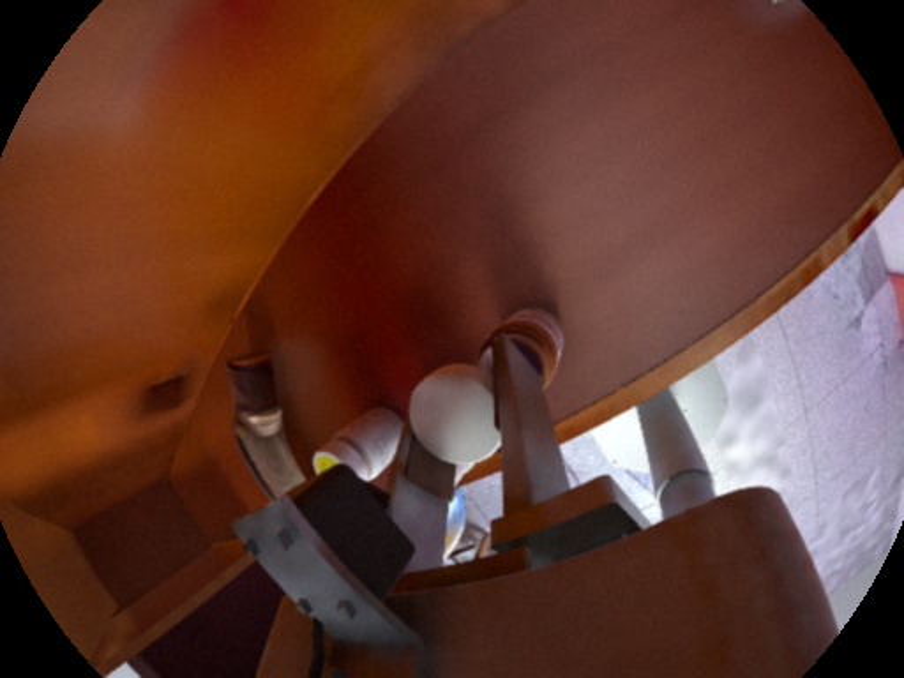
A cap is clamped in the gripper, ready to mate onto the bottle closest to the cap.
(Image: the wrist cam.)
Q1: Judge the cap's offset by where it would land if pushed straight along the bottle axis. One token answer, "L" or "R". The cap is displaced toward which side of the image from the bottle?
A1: L

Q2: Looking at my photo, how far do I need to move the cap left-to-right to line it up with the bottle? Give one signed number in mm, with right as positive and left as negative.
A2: +11.9 mm

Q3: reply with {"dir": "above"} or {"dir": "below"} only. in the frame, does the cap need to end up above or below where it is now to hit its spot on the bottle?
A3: {"dir": "above"}

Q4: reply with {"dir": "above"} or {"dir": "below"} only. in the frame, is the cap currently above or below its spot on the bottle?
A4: {"dir": "below"}
